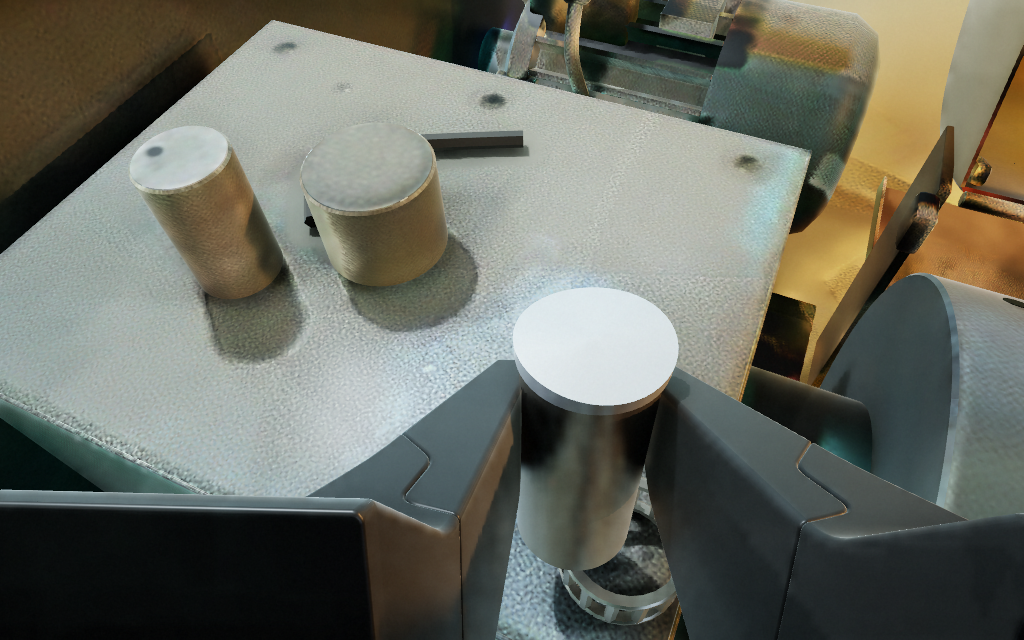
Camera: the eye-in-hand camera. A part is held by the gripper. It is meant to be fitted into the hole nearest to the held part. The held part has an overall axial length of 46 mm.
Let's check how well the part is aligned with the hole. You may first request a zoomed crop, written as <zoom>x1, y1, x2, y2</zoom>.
<zoom>330, 230, 740, 640</zoom>
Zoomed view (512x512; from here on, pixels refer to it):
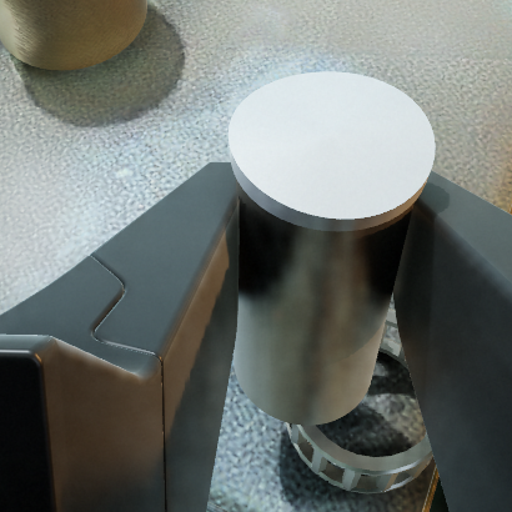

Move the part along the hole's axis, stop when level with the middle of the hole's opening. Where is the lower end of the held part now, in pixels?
(301, 371)

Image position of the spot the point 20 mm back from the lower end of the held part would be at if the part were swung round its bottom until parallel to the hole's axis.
(309, 305)

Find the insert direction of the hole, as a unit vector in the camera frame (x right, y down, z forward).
[0.03, 0.58, 0.81]

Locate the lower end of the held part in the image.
(302, 360)

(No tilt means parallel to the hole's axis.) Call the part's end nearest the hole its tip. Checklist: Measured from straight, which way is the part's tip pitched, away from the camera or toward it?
The tip is pitched 11° toward the camera.

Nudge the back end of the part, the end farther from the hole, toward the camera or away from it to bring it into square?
Toward the camera

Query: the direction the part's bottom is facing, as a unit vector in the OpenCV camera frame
[0.00, 0.72, 0.69]

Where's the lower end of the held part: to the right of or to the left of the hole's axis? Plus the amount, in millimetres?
10.1 mm left

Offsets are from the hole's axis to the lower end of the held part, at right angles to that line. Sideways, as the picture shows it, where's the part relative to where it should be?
Too far left

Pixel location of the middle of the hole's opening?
(370, 383)

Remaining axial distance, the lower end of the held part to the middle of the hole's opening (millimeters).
4.6 mm

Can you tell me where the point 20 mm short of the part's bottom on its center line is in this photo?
(312, 278)

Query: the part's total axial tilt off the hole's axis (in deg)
11
